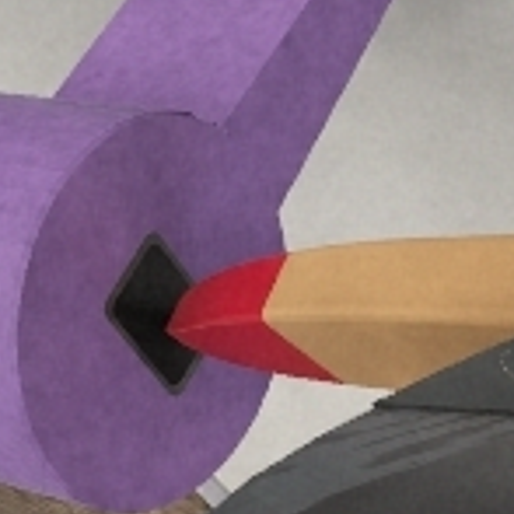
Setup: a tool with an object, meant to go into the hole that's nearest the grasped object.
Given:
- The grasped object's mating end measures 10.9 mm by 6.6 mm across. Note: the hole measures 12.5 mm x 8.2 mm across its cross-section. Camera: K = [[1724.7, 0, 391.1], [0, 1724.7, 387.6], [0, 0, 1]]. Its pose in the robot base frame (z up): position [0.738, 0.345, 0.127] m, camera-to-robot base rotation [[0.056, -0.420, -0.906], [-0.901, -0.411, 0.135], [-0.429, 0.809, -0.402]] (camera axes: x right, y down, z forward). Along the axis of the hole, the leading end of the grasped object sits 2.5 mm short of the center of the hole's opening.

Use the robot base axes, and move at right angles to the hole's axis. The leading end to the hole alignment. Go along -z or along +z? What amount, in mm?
0 mm

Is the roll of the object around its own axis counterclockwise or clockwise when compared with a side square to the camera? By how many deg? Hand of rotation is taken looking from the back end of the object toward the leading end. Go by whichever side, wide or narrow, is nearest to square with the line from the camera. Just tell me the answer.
clockwise, 32°

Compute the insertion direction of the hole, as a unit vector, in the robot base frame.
[-0.47, 0.88, 0.00]

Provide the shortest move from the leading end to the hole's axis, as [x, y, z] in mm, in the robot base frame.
[0.0, 0.0, -0.1]

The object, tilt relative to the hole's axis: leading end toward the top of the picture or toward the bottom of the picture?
down

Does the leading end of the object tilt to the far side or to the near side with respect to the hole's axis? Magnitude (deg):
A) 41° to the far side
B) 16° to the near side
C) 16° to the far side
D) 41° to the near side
C

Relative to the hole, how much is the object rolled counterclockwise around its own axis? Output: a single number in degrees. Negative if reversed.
6

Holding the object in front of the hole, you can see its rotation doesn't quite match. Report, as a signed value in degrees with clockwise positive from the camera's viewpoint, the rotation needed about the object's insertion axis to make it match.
+6 degrees

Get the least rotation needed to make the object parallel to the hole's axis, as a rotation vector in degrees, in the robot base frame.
[2, 1, -17]

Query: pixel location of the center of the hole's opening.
(164, 316)

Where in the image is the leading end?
(184, 320)

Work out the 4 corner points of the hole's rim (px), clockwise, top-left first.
(154, 238), (216, 321), (175, 390), (108, 310)

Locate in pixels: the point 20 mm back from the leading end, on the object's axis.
(323, 319)

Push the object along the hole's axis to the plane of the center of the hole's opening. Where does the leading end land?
(164, 316)

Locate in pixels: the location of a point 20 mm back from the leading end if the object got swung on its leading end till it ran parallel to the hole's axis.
(364, 355)

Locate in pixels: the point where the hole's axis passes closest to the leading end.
(185, 320)
